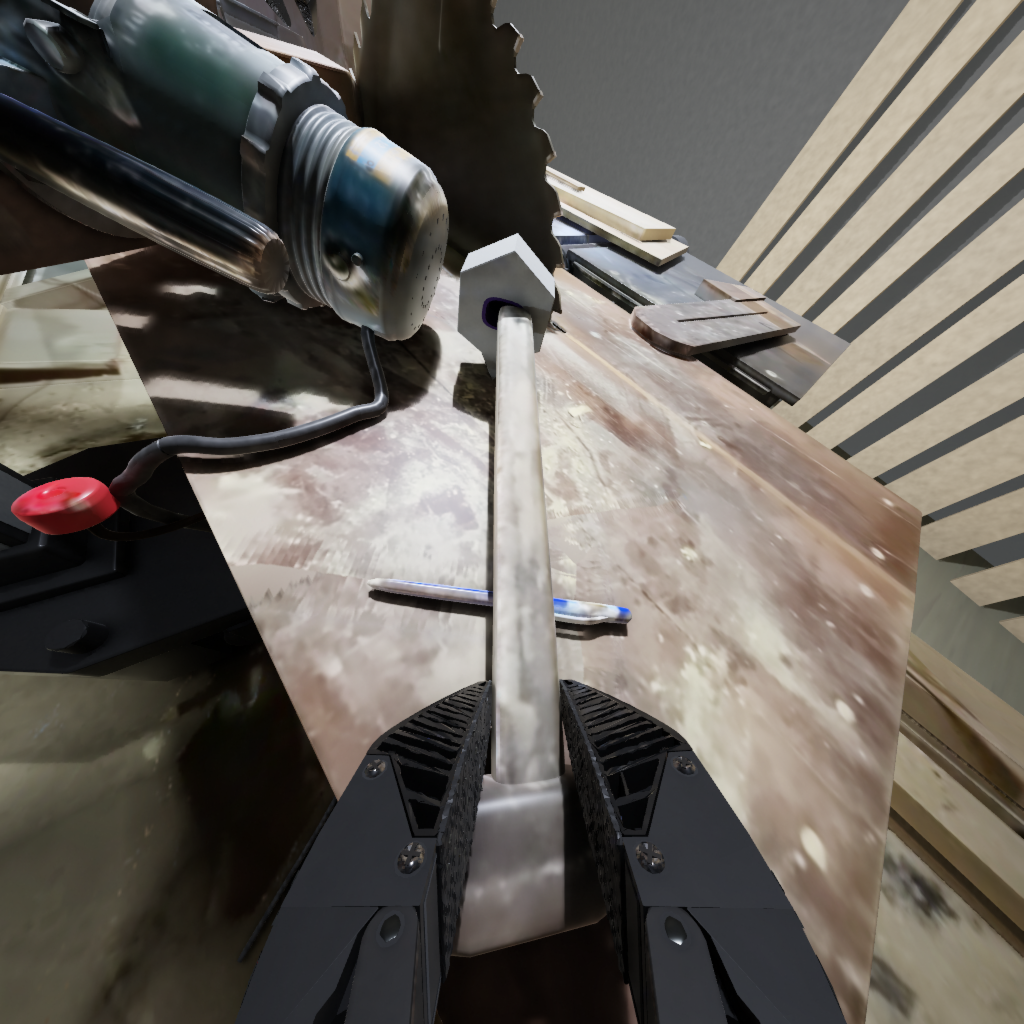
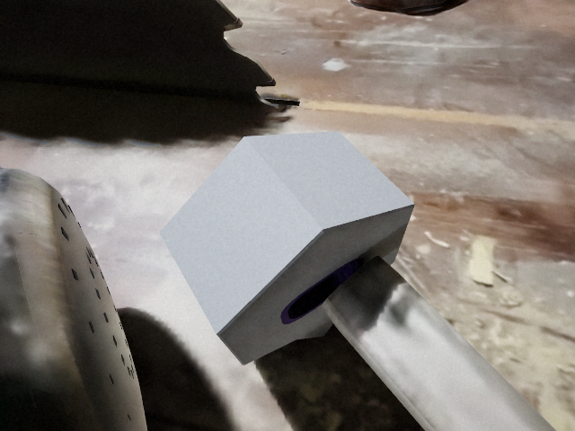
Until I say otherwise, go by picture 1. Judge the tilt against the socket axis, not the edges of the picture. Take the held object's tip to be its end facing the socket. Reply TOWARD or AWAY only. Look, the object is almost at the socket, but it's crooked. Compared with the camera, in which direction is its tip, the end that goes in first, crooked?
TOWARD
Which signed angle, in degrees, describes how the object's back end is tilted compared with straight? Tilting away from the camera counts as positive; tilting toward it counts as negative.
+7°
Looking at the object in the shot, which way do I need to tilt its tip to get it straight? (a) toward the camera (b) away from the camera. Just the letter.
b
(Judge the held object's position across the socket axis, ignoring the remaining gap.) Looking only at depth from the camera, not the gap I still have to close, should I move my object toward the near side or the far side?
Toward the far side.
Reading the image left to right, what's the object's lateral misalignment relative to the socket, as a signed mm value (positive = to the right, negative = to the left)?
+8.5 mm
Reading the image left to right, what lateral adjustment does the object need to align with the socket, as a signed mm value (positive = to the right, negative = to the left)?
-8.5 mm
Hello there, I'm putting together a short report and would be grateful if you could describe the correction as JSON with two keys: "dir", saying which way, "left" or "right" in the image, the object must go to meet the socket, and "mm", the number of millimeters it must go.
{"dir": "left", "mm": 8.5}
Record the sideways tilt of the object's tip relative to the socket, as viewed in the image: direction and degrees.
Left, 6°
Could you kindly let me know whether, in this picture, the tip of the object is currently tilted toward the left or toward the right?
The tip is tilted toward the left.
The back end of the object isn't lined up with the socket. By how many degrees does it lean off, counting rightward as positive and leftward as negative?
+6°
